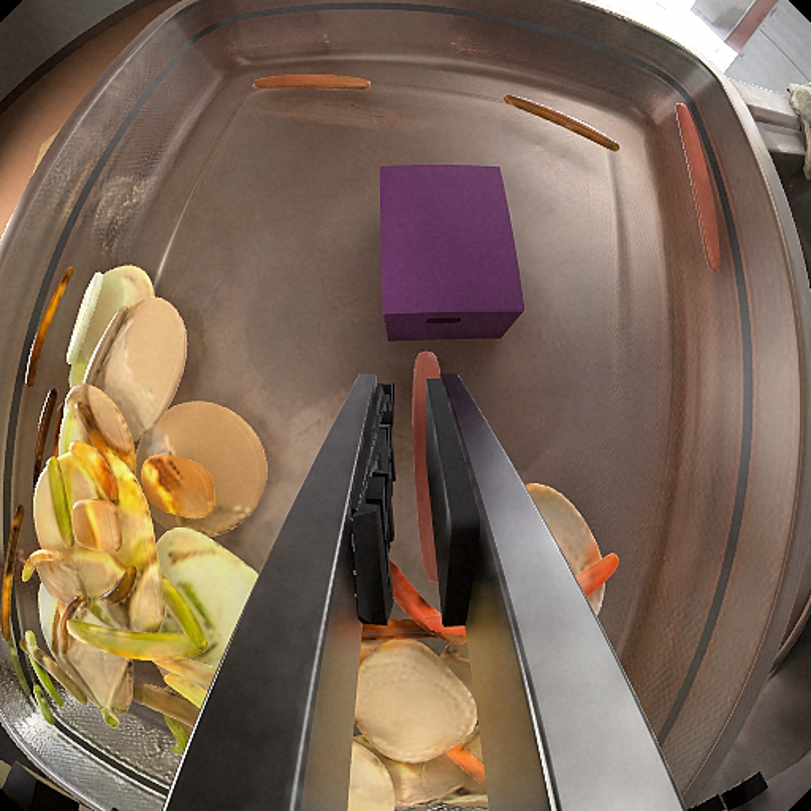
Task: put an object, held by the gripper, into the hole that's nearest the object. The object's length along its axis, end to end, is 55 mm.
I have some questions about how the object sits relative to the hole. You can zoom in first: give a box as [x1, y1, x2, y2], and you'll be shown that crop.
[370, 270, 530, 430]
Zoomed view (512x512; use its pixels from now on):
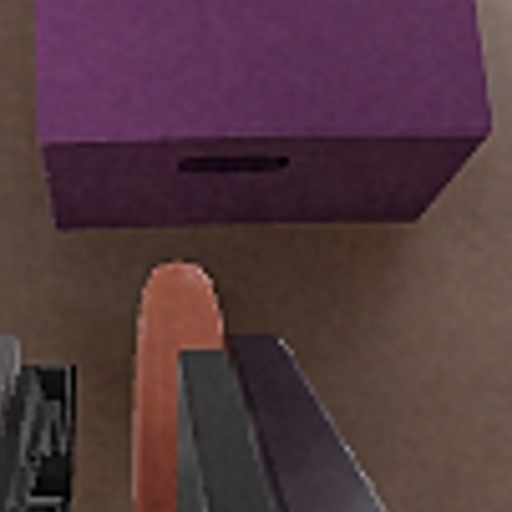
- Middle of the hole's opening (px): (231, 164)
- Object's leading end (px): (176, 262)
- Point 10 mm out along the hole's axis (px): (240, 291)
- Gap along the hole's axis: 7.9 mm
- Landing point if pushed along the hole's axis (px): (171, 162)
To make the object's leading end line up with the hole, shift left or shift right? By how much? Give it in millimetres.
4.6 mm right
